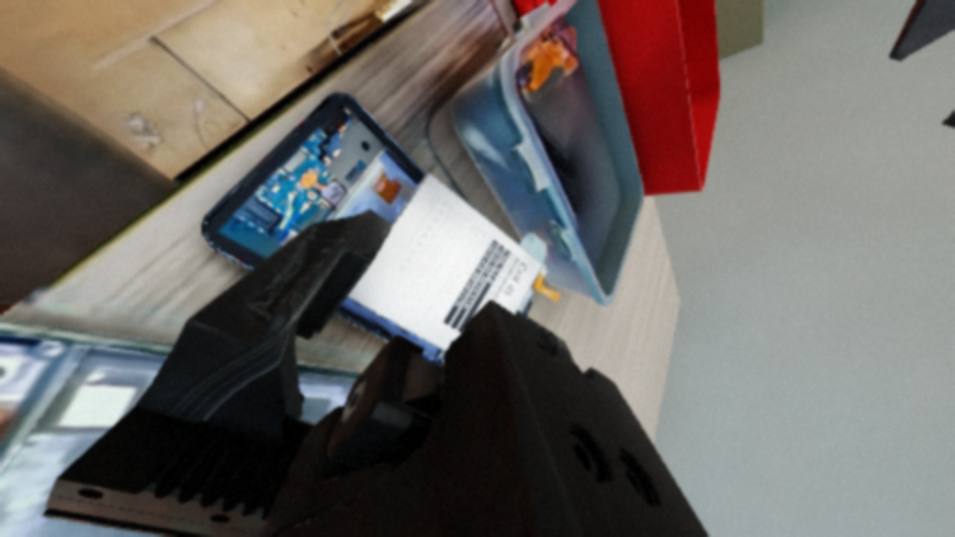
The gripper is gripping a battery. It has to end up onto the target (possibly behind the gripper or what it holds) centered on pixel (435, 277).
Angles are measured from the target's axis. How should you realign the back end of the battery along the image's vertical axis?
Tilt it up
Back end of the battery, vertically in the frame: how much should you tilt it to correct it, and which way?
3°, up
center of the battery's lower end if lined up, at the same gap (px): (458, 279)
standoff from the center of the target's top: 17.1 mm
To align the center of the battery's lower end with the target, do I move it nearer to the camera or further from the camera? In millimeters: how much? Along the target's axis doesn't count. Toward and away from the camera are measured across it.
further, 0.6 mm
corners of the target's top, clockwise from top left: (181, 235), (341, 81), (535, 294), (493, 398)
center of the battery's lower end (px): (457, 279)
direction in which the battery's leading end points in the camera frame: [-0.39, -0.04, 0.92]
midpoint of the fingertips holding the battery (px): (456, 274)
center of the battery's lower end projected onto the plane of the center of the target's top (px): (434, 277)
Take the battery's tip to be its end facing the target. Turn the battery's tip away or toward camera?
toward
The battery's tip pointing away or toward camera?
away
